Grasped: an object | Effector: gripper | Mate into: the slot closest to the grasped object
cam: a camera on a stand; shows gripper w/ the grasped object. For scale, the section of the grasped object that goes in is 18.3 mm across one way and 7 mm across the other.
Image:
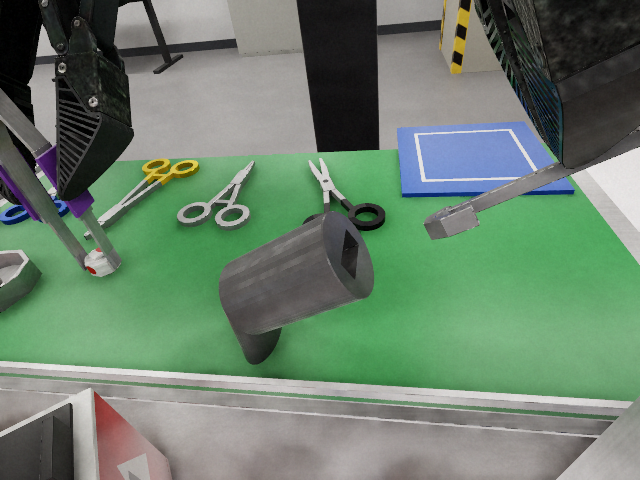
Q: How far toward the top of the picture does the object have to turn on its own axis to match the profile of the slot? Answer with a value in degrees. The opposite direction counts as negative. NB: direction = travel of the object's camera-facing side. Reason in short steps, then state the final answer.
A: Across its leading end, its midline runs from (424, 220) to (432, 237)
Matched to the slot, that would run from (424, 222) to (432, 235)
So it's rolled about 25° toward the top of the picture
Answer: -25
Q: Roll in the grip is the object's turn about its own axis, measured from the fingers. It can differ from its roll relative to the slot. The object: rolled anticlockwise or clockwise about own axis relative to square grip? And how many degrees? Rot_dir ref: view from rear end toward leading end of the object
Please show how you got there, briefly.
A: Across its leading end, its midline runs from (424, 220) to (432, 237)
Square in the fingers, that would run from (424, 222) to (432, 235)
So it's rolled about 25° clockwise
Answer: clockwise, 25°
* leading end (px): (428, 228)
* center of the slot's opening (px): (350, 253)
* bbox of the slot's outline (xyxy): [340, 228, 358, 280]
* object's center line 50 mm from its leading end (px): (583, 165)
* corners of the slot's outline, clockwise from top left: (345, 228), (358, 244), (355, 280), (340, 264)
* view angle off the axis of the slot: 65°
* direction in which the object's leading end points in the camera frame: [-0.79, 0.37, 0.48]
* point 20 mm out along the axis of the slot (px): (394, 234)
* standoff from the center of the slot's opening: 32.2 mm
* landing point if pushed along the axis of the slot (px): (355, 258)
